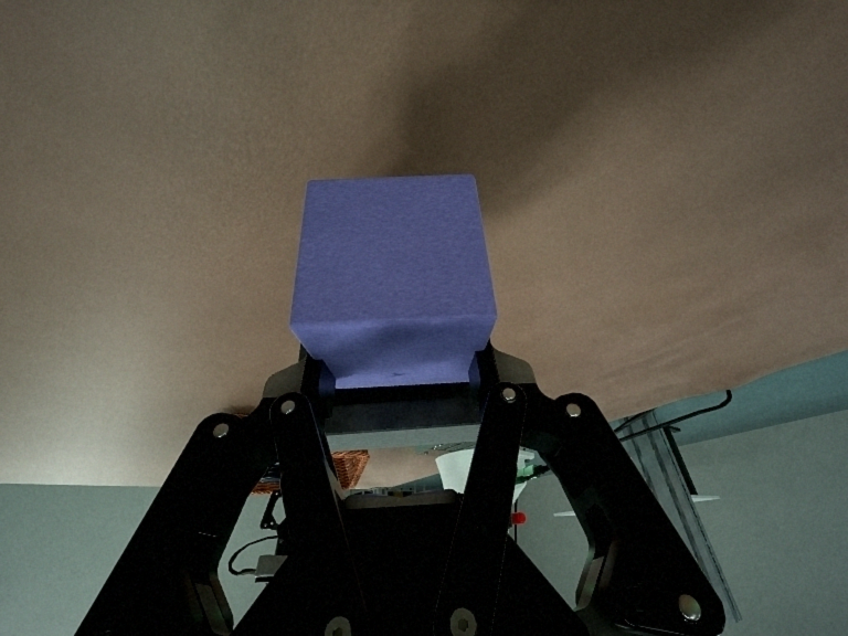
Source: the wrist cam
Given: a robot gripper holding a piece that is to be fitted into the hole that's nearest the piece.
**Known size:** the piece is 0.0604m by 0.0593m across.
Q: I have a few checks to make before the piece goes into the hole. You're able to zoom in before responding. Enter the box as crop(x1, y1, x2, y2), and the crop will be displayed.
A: crop(290, 160, 580, 450)
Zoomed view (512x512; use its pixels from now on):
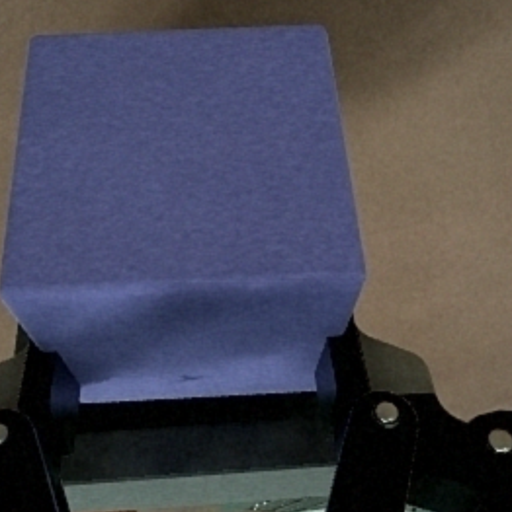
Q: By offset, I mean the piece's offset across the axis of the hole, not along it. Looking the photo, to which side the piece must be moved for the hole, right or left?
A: Left
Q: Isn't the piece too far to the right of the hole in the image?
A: Yes
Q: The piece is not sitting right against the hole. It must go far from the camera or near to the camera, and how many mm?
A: Near to the camera, by 2 mm.
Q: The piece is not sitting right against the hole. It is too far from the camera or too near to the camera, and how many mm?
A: Too far from the camera, by 2 mm.
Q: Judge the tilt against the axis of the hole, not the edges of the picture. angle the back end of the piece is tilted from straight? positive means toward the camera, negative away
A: +5.6°
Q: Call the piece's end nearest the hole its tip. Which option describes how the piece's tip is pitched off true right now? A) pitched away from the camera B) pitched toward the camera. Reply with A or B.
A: A
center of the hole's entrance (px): (171, 321)
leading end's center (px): (198, 291)
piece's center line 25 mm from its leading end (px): (192, 244)
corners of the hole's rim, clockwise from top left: (67, 241), (270, 227), (293, 417), (50, 435)
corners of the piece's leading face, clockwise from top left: (90, 203), (299, 194), (322, 392), (78, 405)
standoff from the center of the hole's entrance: 0.010 m
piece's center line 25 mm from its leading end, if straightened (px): (190, 236)
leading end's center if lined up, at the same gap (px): (167, 304)
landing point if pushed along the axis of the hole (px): (200, 308)
